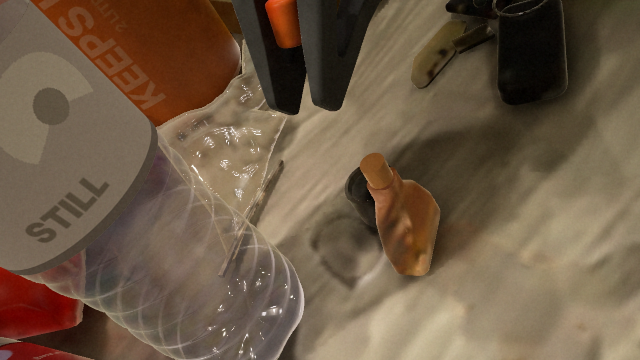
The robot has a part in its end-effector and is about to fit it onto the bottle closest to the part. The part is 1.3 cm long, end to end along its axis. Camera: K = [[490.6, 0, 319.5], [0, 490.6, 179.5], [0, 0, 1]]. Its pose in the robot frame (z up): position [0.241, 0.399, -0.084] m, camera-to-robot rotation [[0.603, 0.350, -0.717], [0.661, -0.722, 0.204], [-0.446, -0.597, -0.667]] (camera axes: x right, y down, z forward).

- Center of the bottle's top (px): (371, 162)
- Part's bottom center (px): (298, 40)
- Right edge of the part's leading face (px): (318, 33)
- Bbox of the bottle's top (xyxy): [359, 152, 383, 173]
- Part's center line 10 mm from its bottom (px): (287, 7)
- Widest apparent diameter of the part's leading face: 42 px
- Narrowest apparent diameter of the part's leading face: 11 px
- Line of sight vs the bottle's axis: 46 deg
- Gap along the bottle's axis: 50.3 mm
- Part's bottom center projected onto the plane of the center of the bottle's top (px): (363, 148)
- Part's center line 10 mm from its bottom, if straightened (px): (281, 13)

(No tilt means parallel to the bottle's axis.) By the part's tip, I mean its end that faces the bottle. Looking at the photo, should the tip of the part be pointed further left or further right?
It should be pointed further right.

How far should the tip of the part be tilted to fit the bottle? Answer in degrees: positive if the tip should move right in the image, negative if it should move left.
+13°

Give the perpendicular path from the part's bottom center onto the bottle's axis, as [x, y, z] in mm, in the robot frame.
[7.9, -3.7, 0.0]

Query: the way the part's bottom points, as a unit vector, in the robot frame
[0.10, -0.29, -0.95]

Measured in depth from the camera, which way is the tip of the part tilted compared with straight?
Toward the camera

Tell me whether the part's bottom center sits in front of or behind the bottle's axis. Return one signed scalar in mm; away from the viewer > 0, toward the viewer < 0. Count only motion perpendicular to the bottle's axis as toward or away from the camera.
8.8

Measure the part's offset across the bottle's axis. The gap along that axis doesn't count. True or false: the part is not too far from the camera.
False

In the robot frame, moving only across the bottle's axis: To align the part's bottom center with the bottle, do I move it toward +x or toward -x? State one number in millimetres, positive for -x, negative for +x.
-7.9

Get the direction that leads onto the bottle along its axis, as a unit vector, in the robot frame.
[0.00, 0.00, -1.00]
